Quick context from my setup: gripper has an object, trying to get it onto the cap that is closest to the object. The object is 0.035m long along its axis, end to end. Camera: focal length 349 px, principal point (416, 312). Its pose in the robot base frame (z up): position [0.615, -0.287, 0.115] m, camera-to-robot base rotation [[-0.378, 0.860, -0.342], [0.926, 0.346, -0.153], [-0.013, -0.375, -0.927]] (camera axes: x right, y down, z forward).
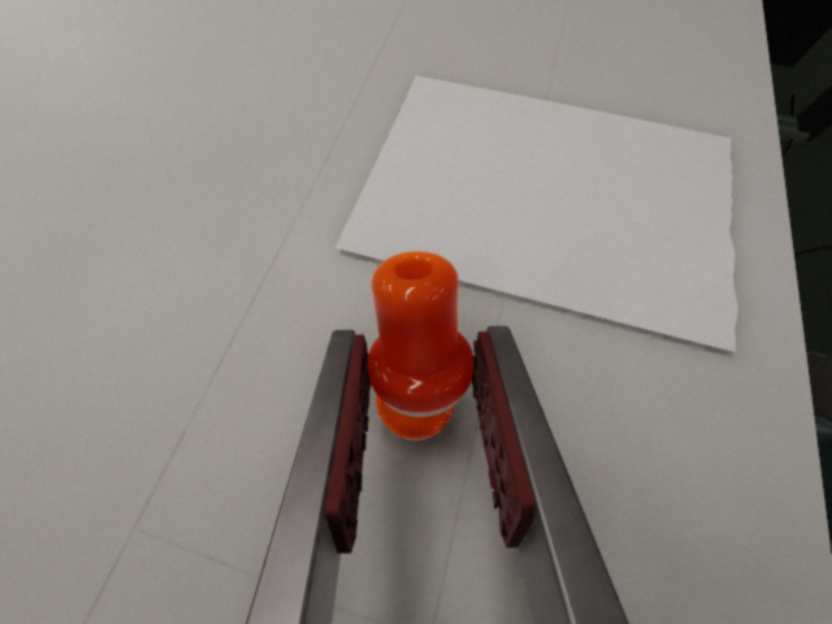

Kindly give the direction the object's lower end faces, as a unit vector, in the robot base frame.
[0.43, 0.22, -0.88]
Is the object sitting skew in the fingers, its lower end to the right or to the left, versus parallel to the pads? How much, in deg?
right, 2 deg
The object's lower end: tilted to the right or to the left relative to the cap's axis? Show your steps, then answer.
Lower end at (421, 383)
30 mm back along its center line: (415, 289)
If it were straight, that would be at (422, 352)
The difference has a component of 6.9 px to the left
At about 5.16 px/mm, that's 6.9 / 5.16 = 1.3 mm
Its rear end leans asin(1.3 / 30) = 2° that way, so its lower end points to the right
=> right
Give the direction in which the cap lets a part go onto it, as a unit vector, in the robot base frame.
[0.00, 0.00, -1.00]
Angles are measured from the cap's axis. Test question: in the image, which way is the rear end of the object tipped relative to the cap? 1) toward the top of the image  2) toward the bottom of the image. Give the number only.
1
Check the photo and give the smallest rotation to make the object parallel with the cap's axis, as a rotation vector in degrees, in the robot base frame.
[-13, 26, 0]
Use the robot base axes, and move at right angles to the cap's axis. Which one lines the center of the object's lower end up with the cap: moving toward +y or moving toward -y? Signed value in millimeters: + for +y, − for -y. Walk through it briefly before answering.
Move to the right ≈ -1.9 mm, along [-0.38, 0.93, 0.00]
Move toward the bottom of the picture ≈ 0.4 mm, along [0.93, 0.38, 0.00]
y: -1.9 × 0.93 + 0.4 × 0.38 = -1.6 mm
=> -1.6
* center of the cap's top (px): (415, 396)
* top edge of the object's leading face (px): (422, 352)
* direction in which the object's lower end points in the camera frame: [0.06, 0.77, 0.63]
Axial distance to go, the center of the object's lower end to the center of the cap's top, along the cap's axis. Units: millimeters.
Unclear when looking along the axis: probably 18 to 30 mm. A side view would settle it.
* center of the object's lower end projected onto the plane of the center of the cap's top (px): (421, 395)
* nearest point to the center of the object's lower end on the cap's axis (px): (414, 384)
